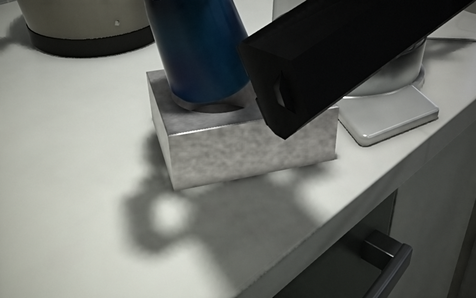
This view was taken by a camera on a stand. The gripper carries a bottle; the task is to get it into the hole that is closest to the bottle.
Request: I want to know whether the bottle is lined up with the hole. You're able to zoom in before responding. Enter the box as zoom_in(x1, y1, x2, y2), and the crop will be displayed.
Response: zoom_in(160, 0, 320, 160)
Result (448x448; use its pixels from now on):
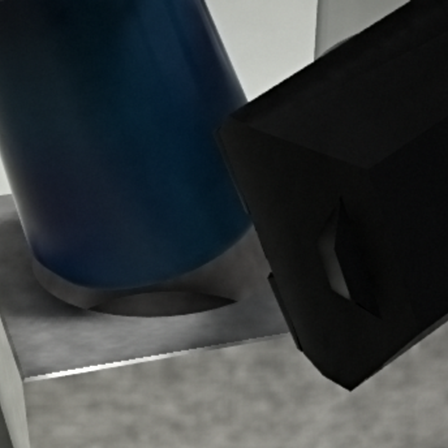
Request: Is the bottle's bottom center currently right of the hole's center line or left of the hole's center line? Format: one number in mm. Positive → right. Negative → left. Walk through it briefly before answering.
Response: Bottom at (155, 215), hole at (159, 254)
Gap along the axis ≈ 12.2 mm
Pushed straight in, it lands at (157, 254)
Its miss has a component of 2.2 px left
Scale that way ≈ 3.47 px/mm
Offset = 2.2 / 3.47 = 0.6 mm
Answer: -0.6
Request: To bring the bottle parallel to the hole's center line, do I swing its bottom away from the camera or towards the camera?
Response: Towards
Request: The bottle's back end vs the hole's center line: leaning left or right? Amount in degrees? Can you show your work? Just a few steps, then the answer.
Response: Bottom at (155, 215)
50 mm back along its center line: (97, 61)
If it were straight, that would be at (146, 44)
The difference has a component of 49.0 px left
At about 3.8 px/mm, that's 49.0 / 3.8 = 12.9 mm
Its back end leans asin(12.9 / 50) = 15° that way, so its bottom points right
Answer: Left, 15°
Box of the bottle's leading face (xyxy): [42, 147, 271, 291]
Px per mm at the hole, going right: 3.5
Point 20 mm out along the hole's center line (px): (156, 190)
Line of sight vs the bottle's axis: 59°
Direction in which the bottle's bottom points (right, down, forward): [0.28, 0.72, 0.63]
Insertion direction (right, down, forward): [0.03, 0.83, 0.56]
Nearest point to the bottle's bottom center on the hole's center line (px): (157, 215)
